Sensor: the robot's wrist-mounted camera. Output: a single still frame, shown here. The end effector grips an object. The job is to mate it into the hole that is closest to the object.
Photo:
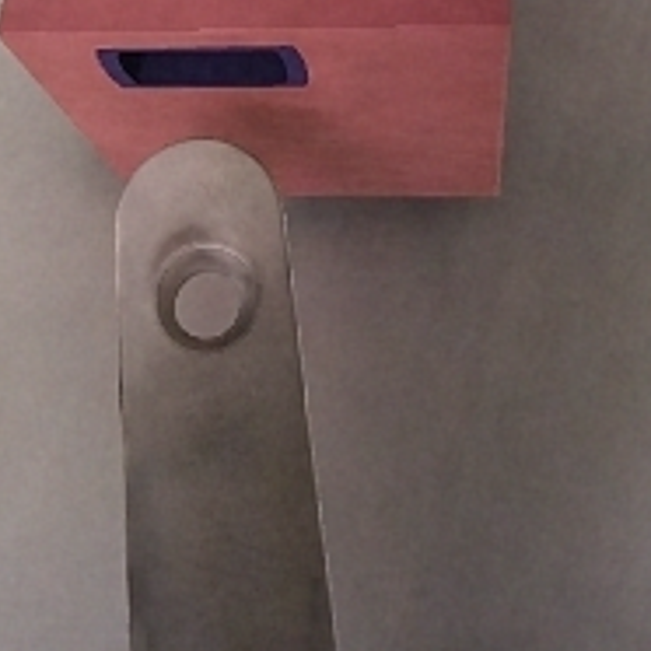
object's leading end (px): (194, 145)
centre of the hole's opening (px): (203, 68)
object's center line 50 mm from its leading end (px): (225, 522)
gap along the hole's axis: 12.9 mm
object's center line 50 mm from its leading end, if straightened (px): (148, 526)
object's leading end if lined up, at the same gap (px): (194, 145)
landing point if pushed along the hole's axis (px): (204, 68)

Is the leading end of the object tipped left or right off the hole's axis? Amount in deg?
left, 11 degrees

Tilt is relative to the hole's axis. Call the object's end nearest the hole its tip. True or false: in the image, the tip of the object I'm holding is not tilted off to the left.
False

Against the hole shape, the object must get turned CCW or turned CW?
CCW

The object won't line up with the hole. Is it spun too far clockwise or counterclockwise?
It's spun 11° too far clockwise.

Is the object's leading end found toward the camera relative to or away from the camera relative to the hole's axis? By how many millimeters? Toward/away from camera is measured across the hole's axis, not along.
toward, 0.1 mm
